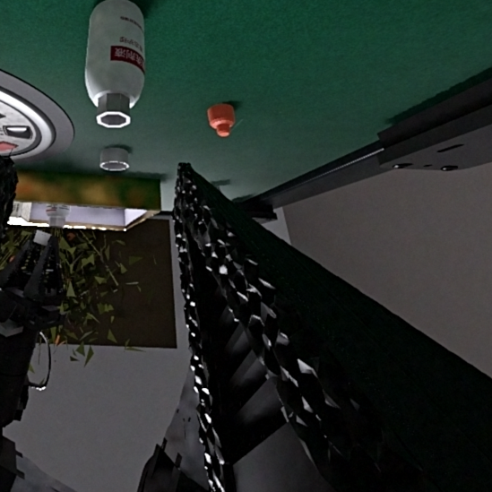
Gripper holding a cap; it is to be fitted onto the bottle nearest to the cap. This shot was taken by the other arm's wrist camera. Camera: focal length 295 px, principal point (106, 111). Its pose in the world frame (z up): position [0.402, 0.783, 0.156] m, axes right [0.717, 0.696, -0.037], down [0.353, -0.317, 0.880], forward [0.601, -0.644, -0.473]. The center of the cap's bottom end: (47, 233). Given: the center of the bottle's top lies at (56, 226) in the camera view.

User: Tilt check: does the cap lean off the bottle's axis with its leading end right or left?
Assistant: right

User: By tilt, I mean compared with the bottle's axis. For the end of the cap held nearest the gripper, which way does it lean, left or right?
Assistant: left

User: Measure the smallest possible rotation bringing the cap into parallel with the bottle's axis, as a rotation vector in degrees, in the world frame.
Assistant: [-11, 9, 0]

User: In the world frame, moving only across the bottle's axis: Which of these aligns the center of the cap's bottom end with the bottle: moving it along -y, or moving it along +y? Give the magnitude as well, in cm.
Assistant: Hard to tell from this view: probably between 1.20 cm +y and 2.30 cm +y. A closer look or another angle would help.

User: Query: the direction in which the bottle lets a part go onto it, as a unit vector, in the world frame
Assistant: [0.00, 0.00, -1.00]

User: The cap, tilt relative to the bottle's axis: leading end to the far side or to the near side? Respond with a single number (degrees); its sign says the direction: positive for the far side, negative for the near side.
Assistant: -4.2

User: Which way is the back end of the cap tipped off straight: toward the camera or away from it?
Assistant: The back end is tipped away from the camera.
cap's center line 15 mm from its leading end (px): (43, 244)
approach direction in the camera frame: [0.04, -0.88, 0.47]
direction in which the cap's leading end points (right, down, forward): [0.29, -0.86, 0.43]
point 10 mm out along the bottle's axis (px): (55, 234)
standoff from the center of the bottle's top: 0.87 cm
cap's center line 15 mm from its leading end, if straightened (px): (45, 244)
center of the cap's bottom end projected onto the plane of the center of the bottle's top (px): (47, 227)
